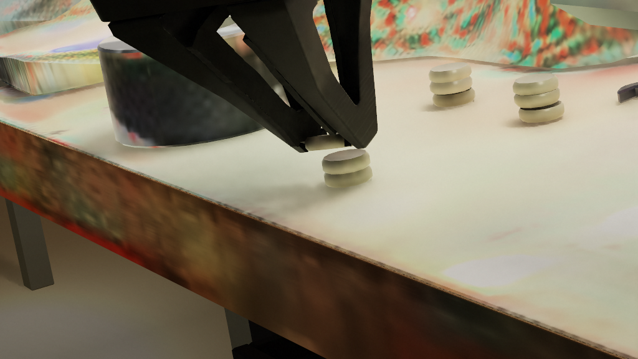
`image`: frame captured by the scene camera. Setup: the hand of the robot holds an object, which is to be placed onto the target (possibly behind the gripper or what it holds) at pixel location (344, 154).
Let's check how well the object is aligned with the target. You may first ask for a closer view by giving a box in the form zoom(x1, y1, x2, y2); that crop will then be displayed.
zoom(270, 100, 380, 210)
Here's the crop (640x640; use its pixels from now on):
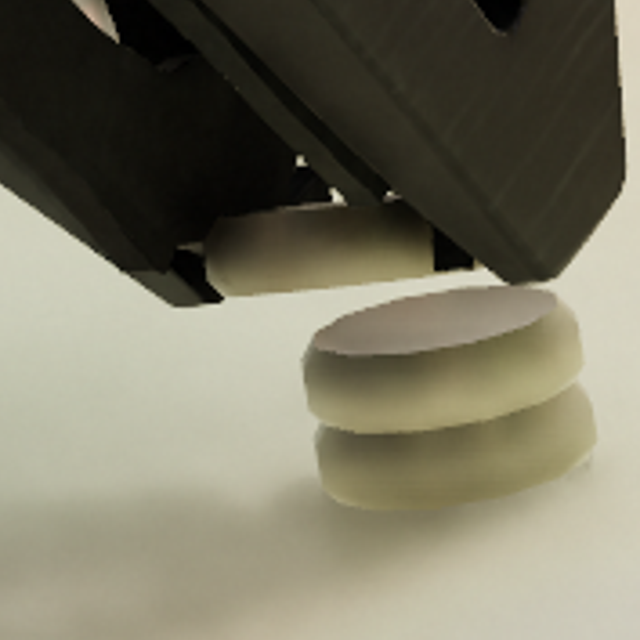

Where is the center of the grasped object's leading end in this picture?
[354, 282]

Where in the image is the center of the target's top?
[435, 320]

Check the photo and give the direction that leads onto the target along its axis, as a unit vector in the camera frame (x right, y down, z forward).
[0.17, 0.96, 0.24]

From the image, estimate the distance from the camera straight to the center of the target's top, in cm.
59.0 cm

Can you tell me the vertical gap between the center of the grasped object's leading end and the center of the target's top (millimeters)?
4.4

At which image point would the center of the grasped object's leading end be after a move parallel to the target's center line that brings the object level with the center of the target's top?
[367, 357]

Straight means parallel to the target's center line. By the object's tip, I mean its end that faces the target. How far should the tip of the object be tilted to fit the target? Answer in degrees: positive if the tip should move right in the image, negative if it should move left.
+3°

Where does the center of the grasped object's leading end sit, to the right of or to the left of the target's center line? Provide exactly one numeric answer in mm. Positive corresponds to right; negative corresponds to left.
-4.1

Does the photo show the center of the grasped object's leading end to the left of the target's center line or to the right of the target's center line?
left

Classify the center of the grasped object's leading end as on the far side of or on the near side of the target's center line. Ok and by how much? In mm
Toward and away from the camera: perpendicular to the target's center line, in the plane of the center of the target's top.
6.1 mm to the near side

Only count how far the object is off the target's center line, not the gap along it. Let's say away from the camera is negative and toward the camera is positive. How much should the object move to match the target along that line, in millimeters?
-6.1 mm

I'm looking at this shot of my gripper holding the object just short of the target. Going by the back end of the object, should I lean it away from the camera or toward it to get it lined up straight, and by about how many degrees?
Toward the camera, 11°

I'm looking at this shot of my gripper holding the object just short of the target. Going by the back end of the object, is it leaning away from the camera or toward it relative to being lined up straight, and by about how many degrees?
Away from the camera, 11°
